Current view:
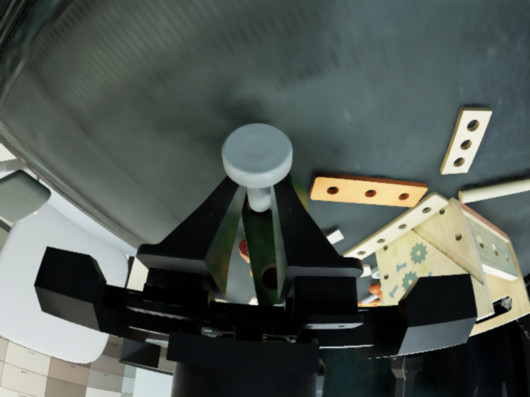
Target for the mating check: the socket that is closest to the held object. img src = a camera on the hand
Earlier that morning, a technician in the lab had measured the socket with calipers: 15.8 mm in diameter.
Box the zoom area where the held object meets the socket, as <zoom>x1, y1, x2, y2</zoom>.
<zoom>200, 140, 300, 240</zoom>
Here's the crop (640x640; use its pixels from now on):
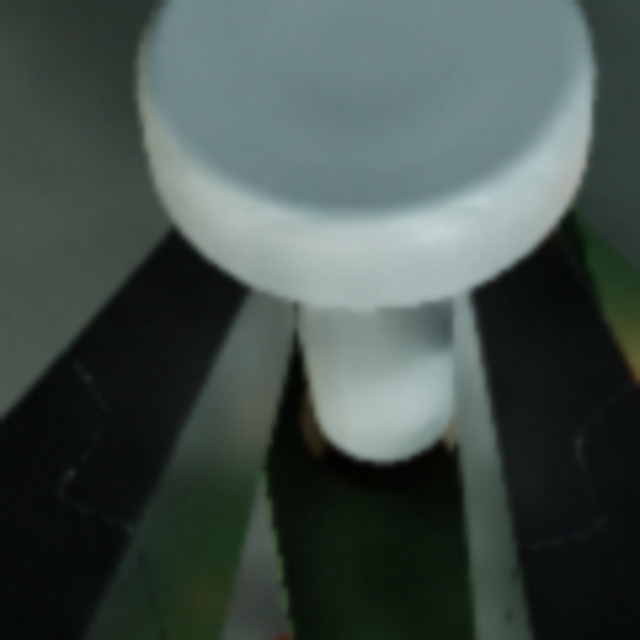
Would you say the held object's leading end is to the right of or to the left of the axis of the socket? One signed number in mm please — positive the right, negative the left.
0.3
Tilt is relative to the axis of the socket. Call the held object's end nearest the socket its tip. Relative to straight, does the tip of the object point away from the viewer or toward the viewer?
toward
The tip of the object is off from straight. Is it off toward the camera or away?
toward
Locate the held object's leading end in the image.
[384, 400]
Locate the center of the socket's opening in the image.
[382, 411]
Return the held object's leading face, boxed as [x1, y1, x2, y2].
[313, 339, 455, 463]
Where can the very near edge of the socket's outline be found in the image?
[386, 487]
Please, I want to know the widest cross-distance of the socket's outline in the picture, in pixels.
160 px
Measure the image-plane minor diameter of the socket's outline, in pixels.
148 px
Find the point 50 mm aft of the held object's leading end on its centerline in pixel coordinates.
[365, 80]
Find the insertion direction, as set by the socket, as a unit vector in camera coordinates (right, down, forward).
[0.00, 0.37, 0.93]
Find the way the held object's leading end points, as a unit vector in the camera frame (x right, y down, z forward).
[0.01, 0.48, 0.88]
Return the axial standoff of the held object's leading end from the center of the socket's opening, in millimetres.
2.6 mm
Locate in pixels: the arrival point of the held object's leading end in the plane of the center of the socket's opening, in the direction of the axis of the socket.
[385, 409]
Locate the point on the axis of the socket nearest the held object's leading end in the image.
[381, 402]
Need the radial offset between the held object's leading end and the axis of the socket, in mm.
0.4 mm
